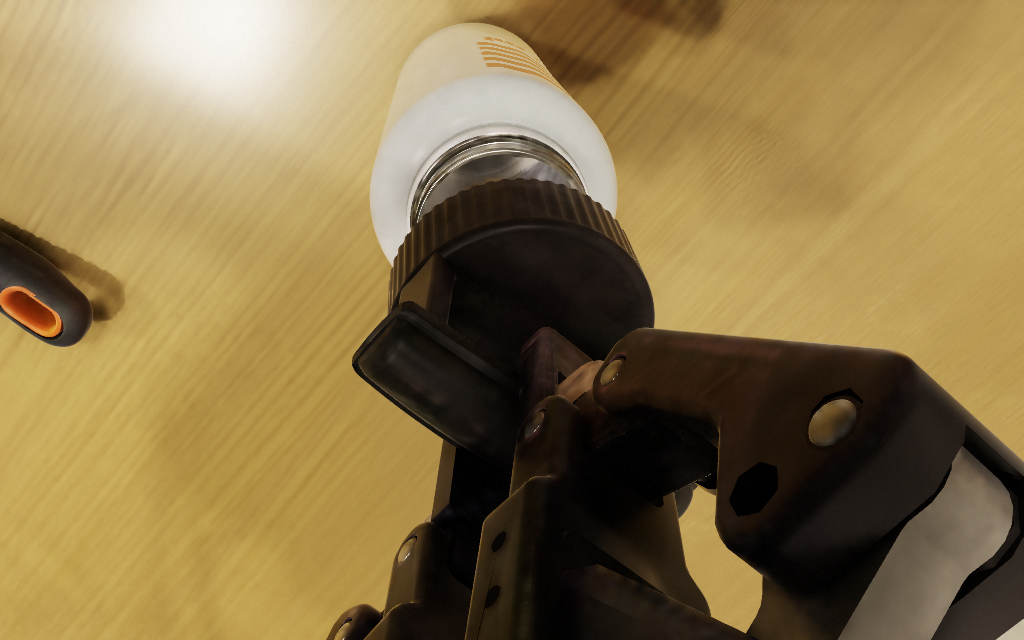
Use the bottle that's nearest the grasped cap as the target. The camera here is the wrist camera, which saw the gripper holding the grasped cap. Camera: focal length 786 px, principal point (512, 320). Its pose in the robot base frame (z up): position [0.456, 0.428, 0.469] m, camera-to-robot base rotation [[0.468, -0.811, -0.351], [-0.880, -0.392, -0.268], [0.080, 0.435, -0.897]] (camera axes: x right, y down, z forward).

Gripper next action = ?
Tilt the grasped cap's tail end 11° nearer to the camera, pivoting on its leading end. Then push it straight on.
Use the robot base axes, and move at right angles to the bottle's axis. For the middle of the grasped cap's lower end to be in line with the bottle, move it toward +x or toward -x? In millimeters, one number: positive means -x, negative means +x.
0
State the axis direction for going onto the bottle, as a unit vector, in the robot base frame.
[0.00, 0.00, -1.00]
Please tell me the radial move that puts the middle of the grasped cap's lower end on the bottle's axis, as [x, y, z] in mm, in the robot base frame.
[0.1, -0.3, 0.0]
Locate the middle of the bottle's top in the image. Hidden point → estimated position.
(504, 238)
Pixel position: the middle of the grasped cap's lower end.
(513, 289)
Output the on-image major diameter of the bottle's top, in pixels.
182
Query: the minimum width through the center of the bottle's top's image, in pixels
170
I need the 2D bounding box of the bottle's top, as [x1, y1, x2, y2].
[412, 147, 594, 320]
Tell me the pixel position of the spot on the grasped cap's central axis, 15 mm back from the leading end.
(520, 321)
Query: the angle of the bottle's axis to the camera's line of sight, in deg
20
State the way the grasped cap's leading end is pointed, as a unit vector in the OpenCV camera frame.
[-0.11, -0.59, 0.80]
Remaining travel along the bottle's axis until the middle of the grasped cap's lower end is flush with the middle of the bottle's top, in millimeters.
41 mm
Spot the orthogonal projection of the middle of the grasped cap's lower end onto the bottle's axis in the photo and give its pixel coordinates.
(514, 289)
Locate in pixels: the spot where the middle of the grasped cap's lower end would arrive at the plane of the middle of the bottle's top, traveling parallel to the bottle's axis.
(503, 238)
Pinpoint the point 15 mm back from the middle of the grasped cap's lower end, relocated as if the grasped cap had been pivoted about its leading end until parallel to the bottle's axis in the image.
(518, 312)
